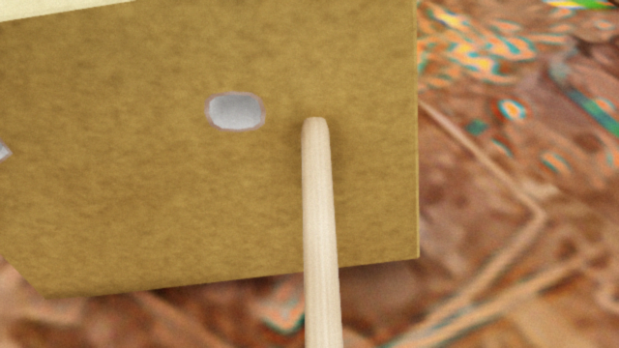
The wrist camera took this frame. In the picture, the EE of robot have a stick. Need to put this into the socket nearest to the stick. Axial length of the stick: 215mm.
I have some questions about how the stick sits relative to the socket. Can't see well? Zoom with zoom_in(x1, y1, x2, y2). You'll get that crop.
zoom_in(170, 20, 480, 330)
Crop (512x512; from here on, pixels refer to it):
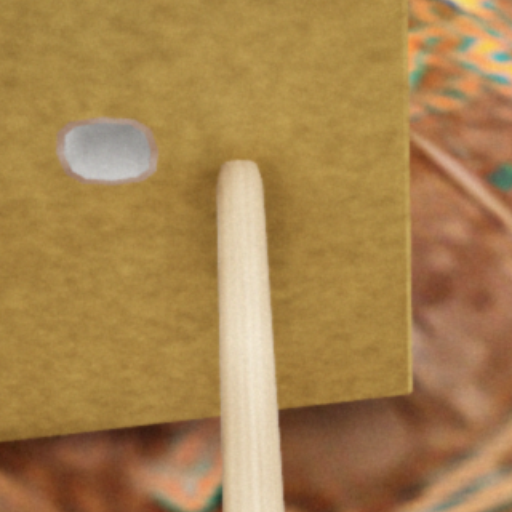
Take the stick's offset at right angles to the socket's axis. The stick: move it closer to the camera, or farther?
Closer
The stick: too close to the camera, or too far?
Too far
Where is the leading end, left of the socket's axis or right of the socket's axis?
Right
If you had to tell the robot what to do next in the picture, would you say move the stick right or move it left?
I'd say move it left.
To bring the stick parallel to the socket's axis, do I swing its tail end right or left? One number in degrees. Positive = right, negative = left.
1
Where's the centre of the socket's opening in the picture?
(107, 152)
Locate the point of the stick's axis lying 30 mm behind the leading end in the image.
(248, 394)
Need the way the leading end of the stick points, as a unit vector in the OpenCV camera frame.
[-0.02, -0.75, 0.66]
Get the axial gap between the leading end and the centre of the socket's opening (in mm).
1.0 mm
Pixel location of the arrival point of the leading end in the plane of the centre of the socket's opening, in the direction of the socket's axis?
(238, 165)
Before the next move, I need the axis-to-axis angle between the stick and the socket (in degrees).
1 degree
